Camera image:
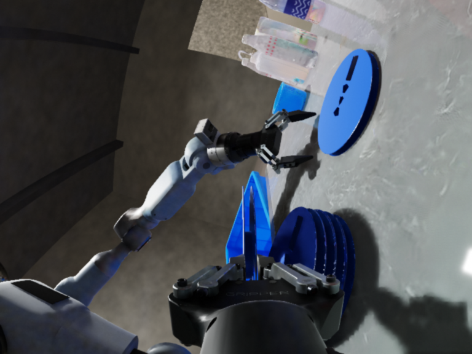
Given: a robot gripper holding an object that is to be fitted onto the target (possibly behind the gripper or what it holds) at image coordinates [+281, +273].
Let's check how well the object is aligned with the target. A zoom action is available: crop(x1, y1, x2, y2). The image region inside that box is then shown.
crop(140, 64, 430, 354)
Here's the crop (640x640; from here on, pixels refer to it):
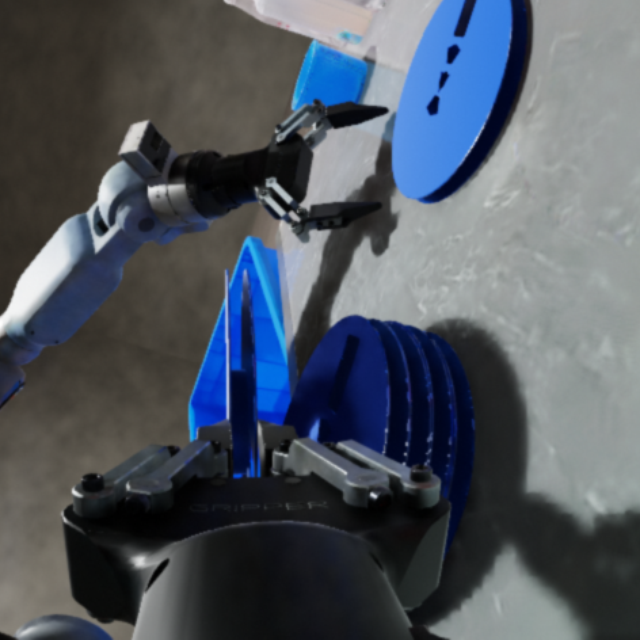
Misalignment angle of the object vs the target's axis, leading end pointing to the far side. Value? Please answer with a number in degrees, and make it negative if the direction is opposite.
-9
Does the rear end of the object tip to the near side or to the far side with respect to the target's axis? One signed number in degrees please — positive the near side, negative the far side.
-9
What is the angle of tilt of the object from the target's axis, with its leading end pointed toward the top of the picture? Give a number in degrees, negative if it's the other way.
+15
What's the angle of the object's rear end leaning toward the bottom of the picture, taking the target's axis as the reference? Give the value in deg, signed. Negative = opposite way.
+15
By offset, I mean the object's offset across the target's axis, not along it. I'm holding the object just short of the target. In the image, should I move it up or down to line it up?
down
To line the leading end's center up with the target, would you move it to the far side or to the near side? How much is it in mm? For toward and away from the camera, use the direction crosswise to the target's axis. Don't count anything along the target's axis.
Can't tell exactly from this view: probably between 18.0 mm to the near side and 7.0 mm to the near side. A closer look or another angle would help.
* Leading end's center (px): (247, 421)
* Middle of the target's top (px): (312, 463)
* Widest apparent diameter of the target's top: 309 px
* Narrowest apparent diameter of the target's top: 108 px
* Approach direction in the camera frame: [0.96, 0.28, 0.03]
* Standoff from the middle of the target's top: 40.7 mm
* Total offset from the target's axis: 18.1 mm
